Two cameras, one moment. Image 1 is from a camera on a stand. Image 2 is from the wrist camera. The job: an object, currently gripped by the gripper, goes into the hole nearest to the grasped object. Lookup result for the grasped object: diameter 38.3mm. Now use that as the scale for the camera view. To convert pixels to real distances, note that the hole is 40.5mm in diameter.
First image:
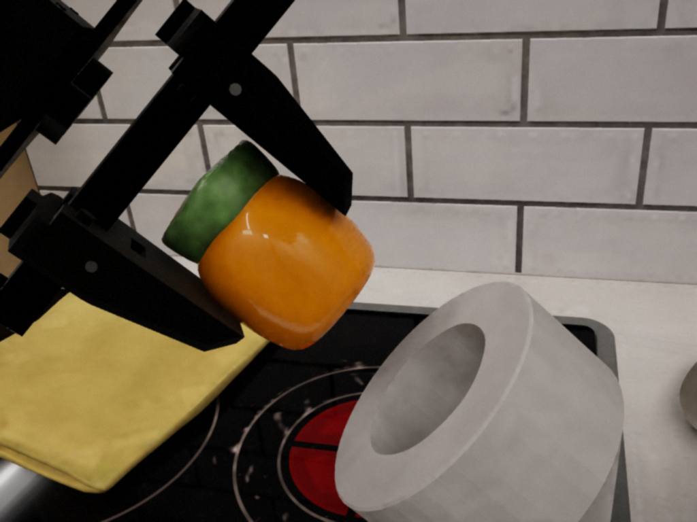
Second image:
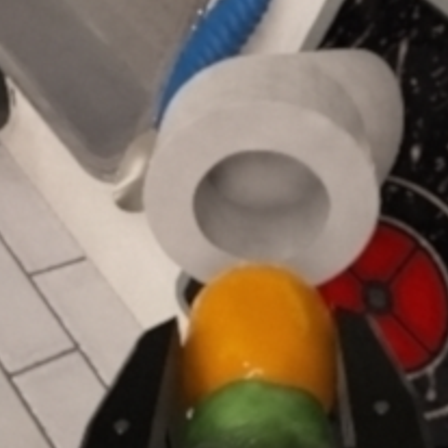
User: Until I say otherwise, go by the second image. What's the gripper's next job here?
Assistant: Swing the object's back end 8° toward the camera, pivoting on its leading end. Shift the object 10.1 mm toward the camera. Then guide it straight in.
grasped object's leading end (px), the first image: (340,308)
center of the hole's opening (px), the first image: (425,387)
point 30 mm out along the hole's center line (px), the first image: (337,313)
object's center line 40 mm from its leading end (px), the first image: (220,205)
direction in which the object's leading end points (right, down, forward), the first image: [0.75, 0.65, 0.10]
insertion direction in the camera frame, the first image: [0.74, 0.63, 0.24]
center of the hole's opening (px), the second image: (261,208)
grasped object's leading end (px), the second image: (260,298)
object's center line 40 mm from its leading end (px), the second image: (259,436)
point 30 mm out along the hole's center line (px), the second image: (259,275)
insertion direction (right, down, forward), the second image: [0.00, -0.56, 0.83]
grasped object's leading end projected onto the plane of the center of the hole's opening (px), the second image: (262,236)
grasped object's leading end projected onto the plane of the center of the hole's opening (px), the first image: (417,372)
